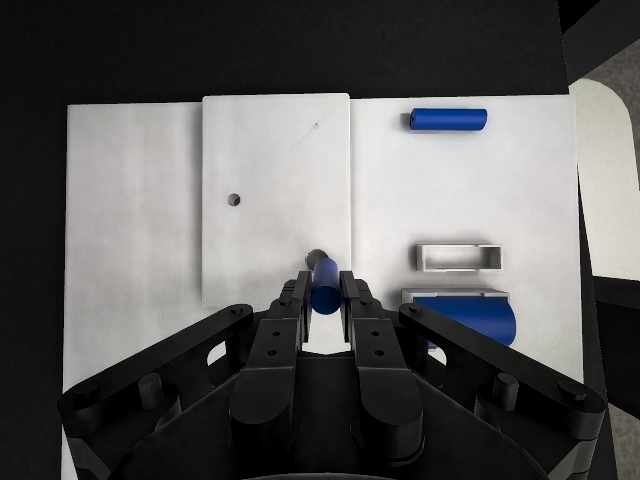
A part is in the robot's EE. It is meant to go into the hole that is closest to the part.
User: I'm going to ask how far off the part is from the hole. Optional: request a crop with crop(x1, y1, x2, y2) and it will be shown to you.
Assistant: crop(280, 220, 380, 320)
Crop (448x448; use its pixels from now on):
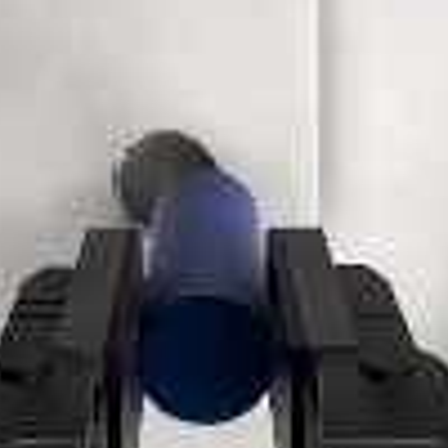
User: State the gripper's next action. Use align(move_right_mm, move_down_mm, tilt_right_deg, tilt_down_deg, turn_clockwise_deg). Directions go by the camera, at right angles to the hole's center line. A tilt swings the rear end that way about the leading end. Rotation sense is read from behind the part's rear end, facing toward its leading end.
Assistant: align(-6.5, -4.9, 0, -15, 0)
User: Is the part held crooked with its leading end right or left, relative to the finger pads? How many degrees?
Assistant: Right, 0.4°
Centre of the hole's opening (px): x=165, y=185
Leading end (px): x=207, y=219
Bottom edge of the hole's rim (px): x=165, y=240
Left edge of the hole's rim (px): x=110, y=185
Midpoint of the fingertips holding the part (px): x=205, y=323
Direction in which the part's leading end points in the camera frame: [0.03, -0.23, 0.97]
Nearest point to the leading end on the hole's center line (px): x=163, y=187
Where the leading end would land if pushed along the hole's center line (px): x=207, y=217
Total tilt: 14.7°
